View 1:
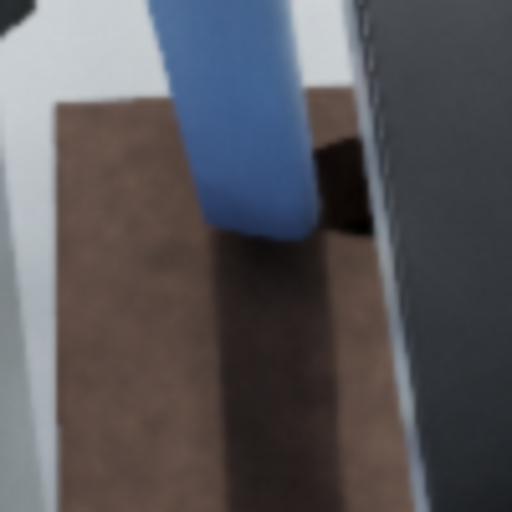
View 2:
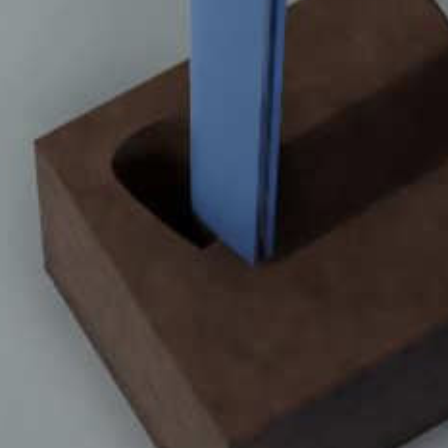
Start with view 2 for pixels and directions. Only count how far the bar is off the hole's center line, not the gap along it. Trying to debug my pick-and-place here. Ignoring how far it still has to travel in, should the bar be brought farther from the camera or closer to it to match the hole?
Farther
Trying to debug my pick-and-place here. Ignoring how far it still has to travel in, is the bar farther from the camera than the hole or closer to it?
Closer
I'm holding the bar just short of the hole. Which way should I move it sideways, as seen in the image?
Left.
